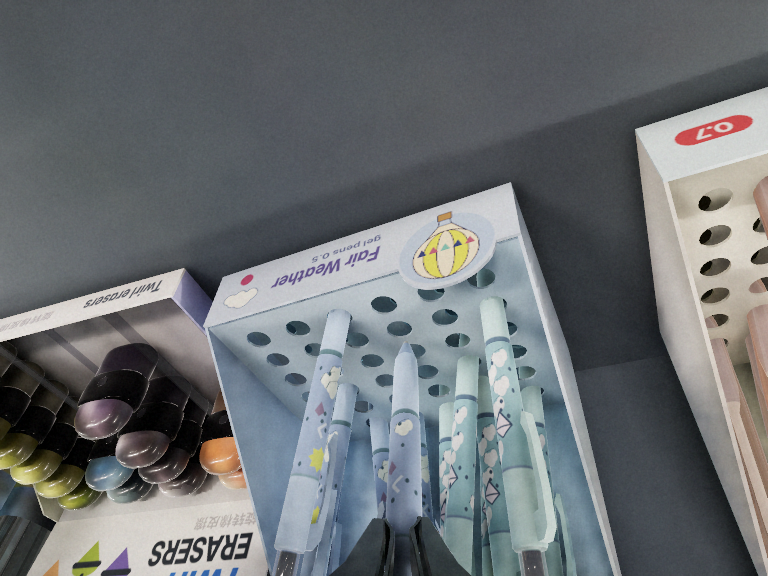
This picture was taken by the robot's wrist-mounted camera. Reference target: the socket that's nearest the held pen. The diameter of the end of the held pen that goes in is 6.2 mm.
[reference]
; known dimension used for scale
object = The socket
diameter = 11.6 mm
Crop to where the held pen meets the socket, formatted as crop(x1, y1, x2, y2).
crop(340, 280, 450, 390)
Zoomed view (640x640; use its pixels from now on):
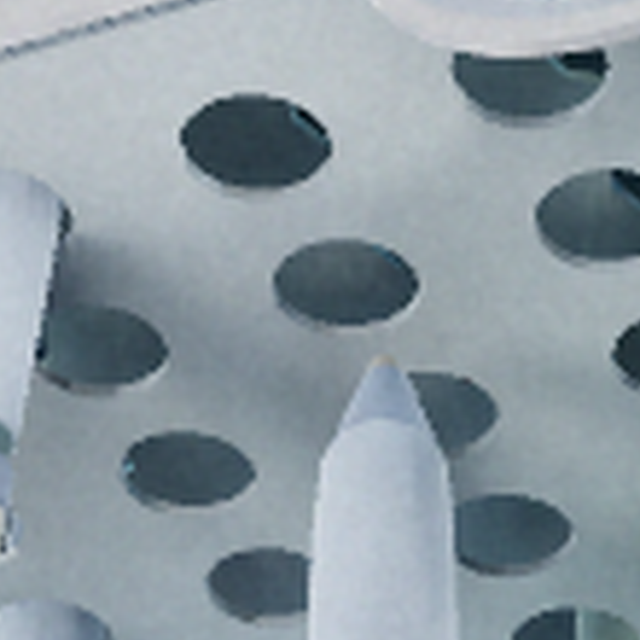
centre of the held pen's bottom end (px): x=385, y=366
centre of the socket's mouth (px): x=346, y=287
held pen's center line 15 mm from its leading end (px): x=383, y=481
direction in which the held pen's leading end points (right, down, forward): [0.05, -0.48, 0.88]
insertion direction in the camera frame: [0.05, -0.69, 0.72]
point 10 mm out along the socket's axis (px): x=343, y=385
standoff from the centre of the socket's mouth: 5.8 mm
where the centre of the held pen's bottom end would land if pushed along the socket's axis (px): x=386, y=310
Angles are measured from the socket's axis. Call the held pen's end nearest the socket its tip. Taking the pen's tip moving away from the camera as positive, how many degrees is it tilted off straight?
16°
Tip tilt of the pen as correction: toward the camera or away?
As correction, the tip should be tilted 16° toward the camera.
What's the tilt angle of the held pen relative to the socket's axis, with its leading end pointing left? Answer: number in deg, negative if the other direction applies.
0
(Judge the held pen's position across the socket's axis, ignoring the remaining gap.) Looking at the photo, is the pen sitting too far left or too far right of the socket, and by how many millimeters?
Too far right, 3.3 mm
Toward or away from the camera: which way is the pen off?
Away from the camera
